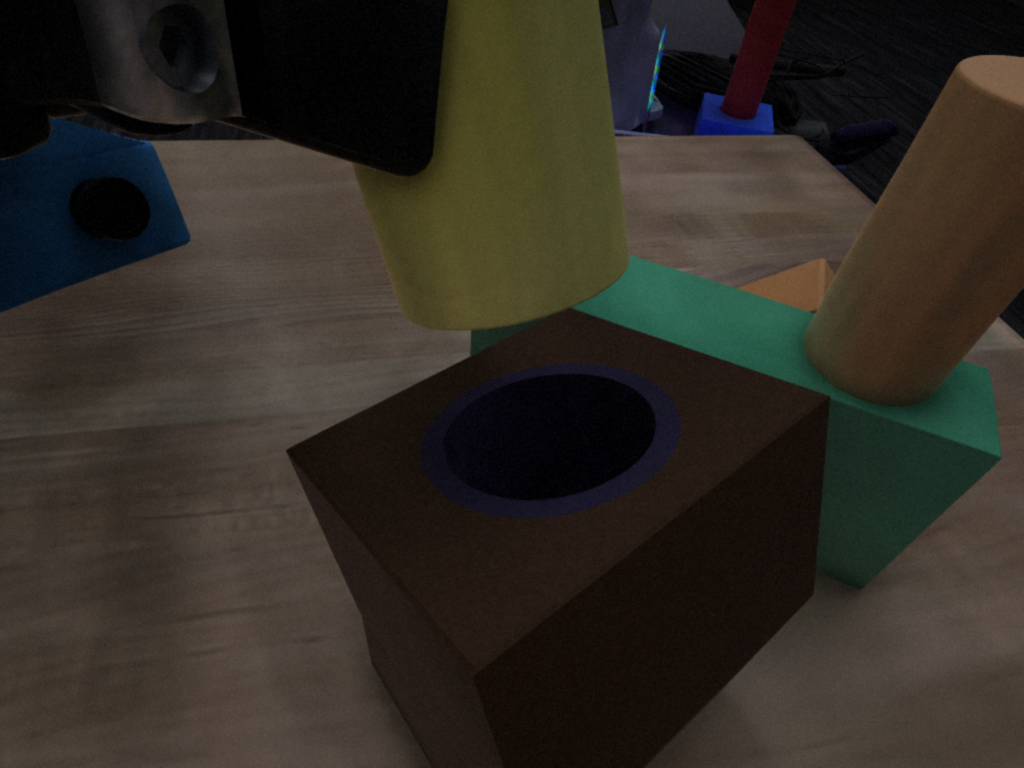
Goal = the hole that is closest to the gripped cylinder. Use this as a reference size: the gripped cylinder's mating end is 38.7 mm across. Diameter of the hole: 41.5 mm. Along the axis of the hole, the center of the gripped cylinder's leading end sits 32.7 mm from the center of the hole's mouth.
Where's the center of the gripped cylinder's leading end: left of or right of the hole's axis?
Left
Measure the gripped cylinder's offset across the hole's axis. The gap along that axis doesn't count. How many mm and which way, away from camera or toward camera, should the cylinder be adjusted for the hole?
3.6 mm away from the camera.
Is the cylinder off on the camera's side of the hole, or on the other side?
the camera's side
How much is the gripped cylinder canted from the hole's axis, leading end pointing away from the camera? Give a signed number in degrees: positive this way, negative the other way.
-2
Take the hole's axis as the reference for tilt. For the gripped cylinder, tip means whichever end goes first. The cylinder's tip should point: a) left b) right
a
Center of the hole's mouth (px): x=546, y=428
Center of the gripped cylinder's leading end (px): x=511, y=279
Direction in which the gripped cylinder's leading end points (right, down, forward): [0.22, 0.85, 0.47]
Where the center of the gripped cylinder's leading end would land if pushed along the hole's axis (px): x=543, y=439
